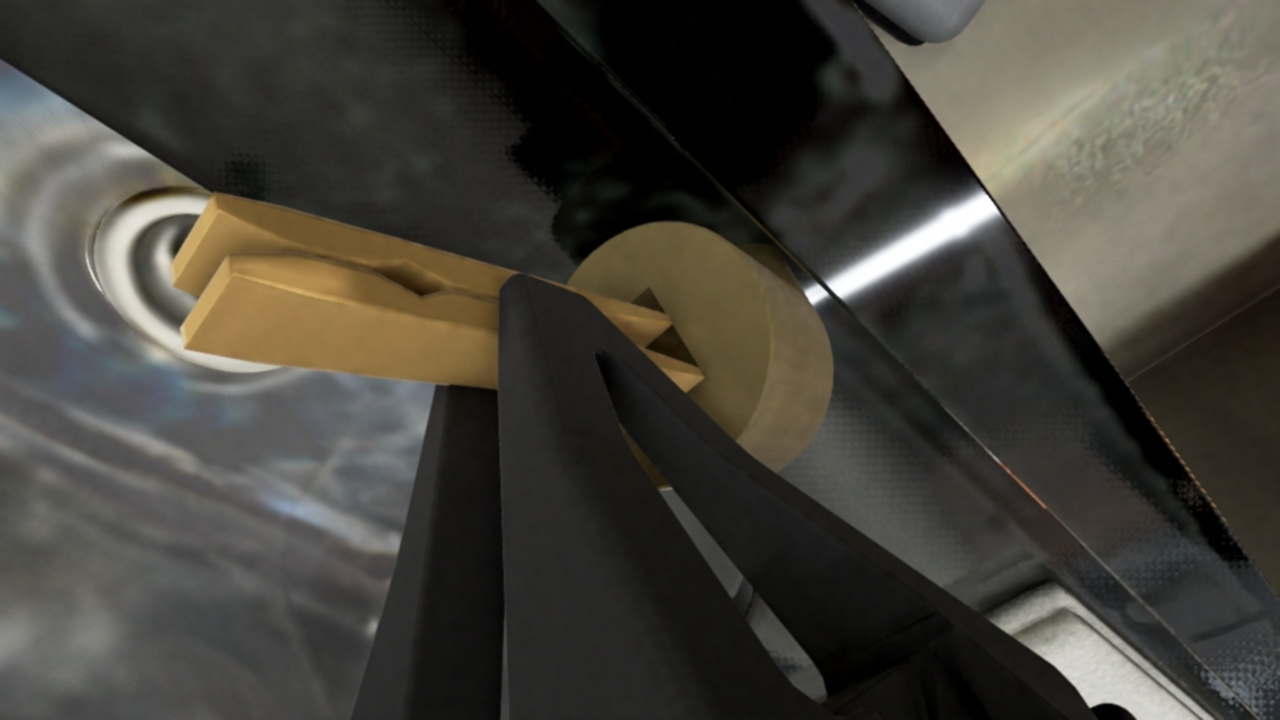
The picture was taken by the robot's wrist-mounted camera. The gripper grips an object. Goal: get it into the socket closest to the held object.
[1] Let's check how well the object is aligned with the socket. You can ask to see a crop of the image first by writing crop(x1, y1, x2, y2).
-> crop(540, 200, 860, 520)
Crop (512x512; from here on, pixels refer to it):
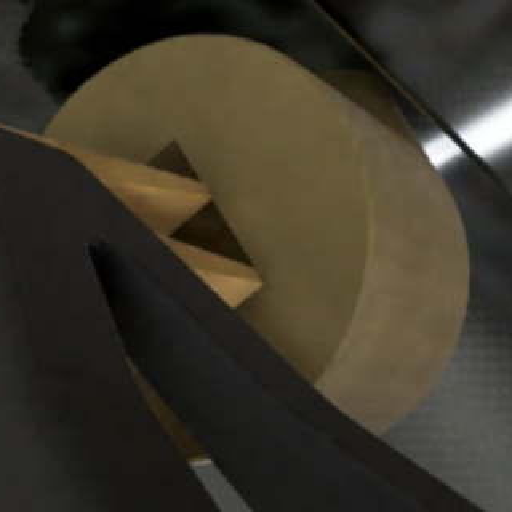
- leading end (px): (201, 258)
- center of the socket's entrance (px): (166, 243)
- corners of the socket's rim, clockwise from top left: (84, 218), (174, 138), (257, 271), (157, 351)
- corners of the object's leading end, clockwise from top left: (144, 234), (204, 182), (263, 284), (198, 335)
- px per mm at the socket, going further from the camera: 6.7
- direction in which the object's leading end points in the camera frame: [0.57, 0.11, 0.81]
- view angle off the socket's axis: 33.6°
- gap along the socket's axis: 1 mm
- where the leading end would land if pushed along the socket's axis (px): (207, 259)
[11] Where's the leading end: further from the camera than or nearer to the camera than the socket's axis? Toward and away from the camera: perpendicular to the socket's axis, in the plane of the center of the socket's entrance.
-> nearer
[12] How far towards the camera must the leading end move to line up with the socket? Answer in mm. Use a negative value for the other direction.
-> -6
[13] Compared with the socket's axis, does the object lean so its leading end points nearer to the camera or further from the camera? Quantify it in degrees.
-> 1.6° nearer
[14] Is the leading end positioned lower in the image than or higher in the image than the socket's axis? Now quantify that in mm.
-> 1 mm lower
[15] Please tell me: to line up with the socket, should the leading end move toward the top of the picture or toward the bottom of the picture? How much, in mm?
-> 1 mm up
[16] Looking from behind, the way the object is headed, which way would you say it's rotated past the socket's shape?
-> Clockwise.
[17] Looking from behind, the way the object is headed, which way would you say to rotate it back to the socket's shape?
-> Counterclockwise.
